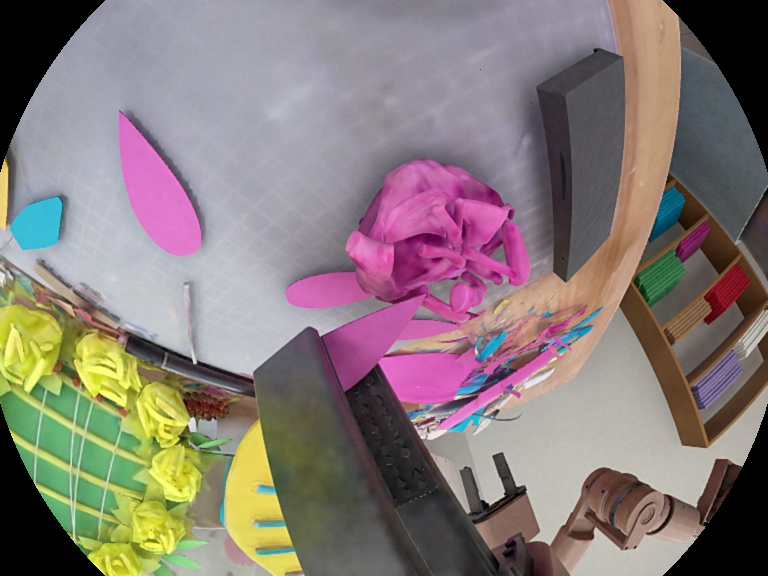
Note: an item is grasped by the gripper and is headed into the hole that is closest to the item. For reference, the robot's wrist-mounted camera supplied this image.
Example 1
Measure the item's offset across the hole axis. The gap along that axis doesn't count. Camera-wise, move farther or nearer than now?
Farther

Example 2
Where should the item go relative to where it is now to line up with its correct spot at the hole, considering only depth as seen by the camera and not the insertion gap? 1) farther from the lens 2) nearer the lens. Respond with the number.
1
